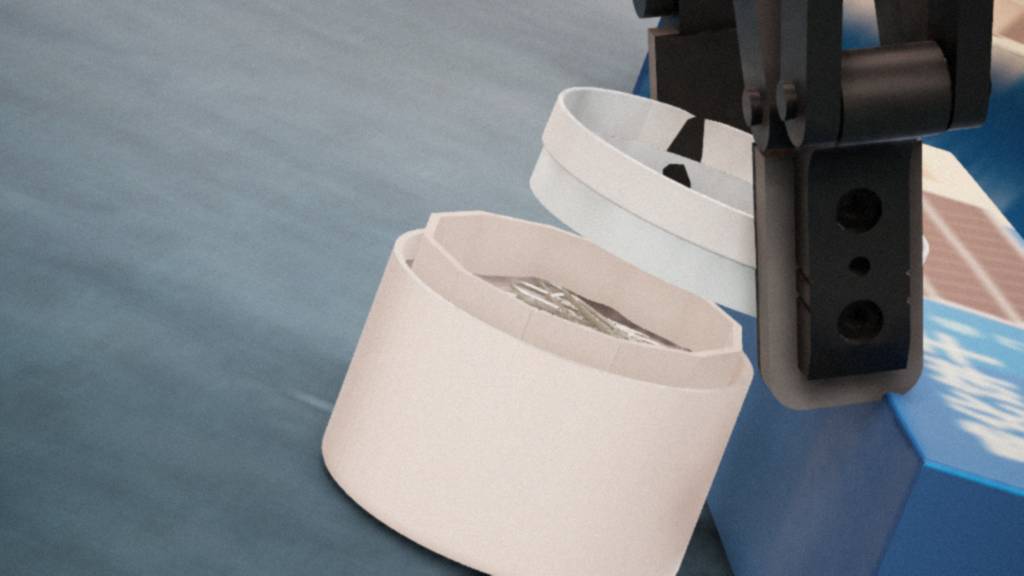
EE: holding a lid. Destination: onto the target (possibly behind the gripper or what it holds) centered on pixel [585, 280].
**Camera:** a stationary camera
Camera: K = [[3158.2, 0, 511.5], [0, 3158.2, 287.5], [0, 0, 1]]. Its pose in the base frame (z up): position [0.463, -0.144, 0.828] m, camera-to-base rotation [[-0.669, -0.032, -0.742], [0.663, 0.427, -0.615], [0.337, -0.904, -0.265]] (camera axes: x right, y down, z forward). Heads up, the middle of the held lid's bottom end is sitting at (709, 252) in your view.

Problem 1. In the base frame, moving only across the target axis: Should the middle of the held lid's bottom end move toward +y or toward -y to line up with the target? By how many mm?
9 mm -y

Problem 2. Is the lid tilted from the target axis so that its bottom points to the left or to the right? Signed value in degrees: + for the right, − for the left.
-2

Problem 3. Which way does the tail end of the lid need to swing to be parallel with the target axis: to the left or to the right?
left

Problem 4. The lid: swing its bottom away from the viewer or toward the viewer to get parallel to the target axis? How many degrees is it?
1° away

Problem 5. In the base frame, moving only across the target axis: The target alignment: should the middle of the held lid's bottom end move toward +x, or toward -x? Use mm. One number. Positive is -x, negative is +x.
-13

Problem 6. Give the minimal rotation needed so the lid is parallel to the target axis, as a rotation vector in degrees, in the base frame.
[1, 2, 0]

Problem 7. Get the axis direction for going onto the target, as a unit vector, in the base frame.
[0.00, 0.00, -1.00]

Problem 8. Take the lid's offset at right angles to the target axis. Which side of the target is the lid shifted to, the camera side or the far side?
The far side, 5 mm.

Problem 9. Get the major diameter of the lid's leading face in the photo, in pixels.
387

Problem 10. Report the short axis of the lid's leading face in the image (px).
83

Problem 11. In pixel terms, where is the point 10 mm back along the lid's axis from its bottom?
(735, 191)

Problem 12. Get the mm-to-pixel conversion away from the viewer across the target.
1.7

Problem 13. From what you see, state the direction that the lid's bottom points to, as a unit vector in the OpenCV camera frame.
[-0.37, 0.89, 0.25]

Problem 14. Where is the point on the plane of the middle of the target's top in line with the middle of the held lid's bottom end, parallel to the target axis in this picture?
(686, 311)
